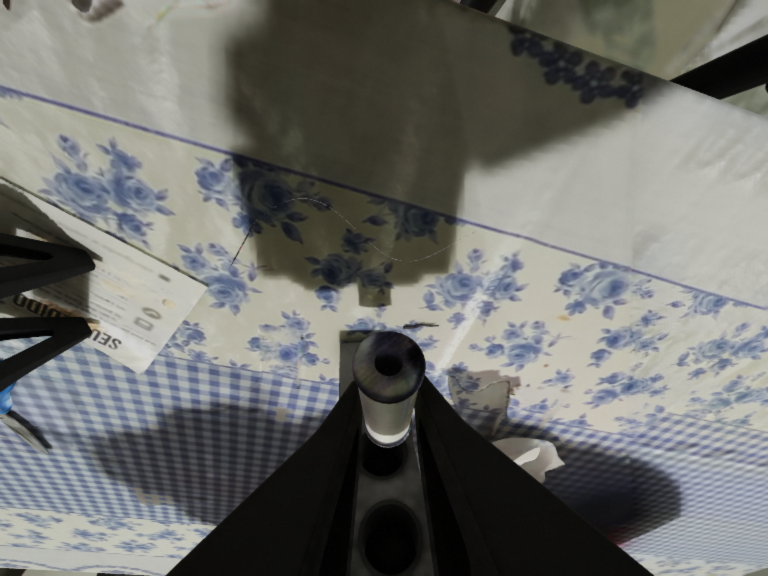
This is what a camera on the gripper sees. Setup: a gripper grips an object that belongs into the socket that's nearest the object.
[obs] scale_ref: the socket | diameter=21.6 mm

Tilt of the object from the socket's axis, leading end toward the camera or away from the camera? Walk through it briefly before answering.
If it were straight, the object would be seen about 32° from end-on
It's seen about 15° from end-on
Its rear end leans 32 - 15 = 17° toward the camera, so its leading end points away from the camera
Answer: Away
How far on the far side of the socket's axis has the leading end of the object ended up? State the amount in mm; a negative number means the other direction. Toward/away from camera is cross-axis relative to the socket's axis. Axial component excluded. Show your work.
Leading end at [387, 421], socket at [381, 451]
Gap along the axis ≈ 24.0 mm
Pushed straight in, it lands at [387, 450]
Its miss has a component of 1.2 px away from the camera
Scale that way ≈ 2.12 px/mm
Offset = 1.2 / 2.12 = 0.6 mm
Answer: 0.6
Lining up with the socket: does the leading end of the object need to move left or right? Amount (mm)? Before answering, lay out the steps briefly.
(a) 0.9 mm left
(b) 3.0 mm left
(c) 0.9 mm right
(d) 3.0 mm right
Leading end at [387, 421], socket at [381, 451]
Gap along the axis ≈ 24.0 mm
Pushed straight in, it lands at [387, 450]
Its miss has a component of 6.3 px right
Scale that way ≈ 2.09 px/mm
Offset = 6.3 / 2.09 = 3.0 mm
Answer: b
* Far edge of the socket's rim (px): [381, 429]
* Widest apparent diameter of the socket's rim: 46 px
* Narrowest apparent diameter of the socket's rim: 45 px
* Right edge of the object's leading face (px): [411, 420]
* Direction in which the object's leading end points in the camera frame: [0.00, 0.63, 0.78]
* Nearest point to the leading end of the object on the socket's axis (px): [380, 422]
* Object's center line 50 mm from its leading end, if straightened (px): [386, 336]
